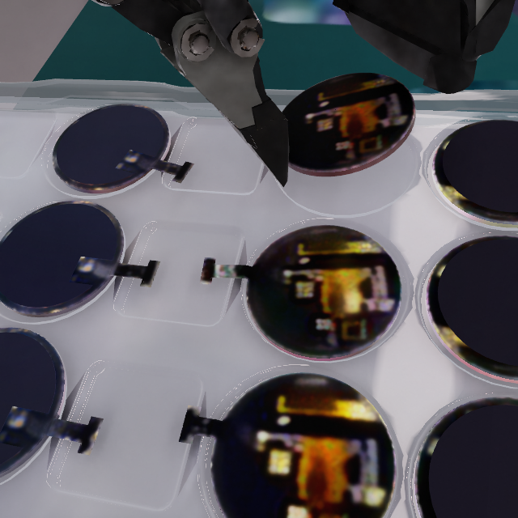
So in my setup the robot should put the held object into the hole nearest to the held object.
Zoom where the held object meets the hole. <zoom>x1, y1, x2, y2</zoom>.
<zoom>248, 30, 518, 300</zoom>
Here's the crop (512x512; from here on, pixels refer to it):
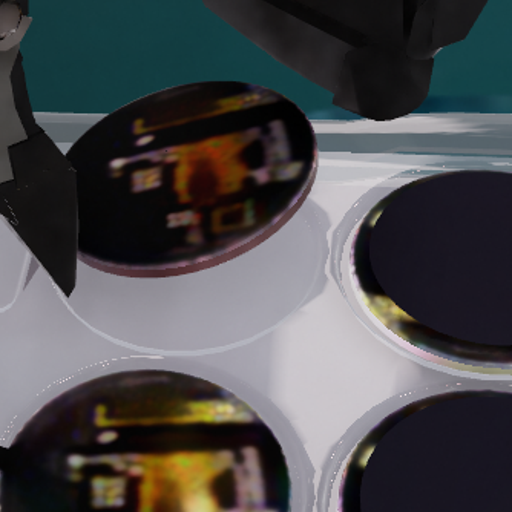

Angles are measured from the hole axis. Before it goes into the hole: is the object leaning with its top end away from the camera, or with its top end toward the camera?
away

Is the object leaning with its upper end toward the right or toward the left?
Its upper end is leaning toward the left.

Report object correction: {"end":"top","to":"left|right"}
{"end":"top","to":"right"}

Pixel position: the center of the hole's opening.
(183, 244)

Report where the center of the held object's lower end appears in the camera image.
(180, 181)

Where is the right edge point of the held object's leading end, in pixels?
(318, 153)

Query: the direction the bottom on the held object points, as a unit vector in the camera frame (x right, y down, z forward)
[0.32, 0.58, 0.75]

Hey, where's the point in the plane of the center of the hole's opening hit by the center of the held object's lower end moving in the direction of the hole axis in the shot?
(181, 243)
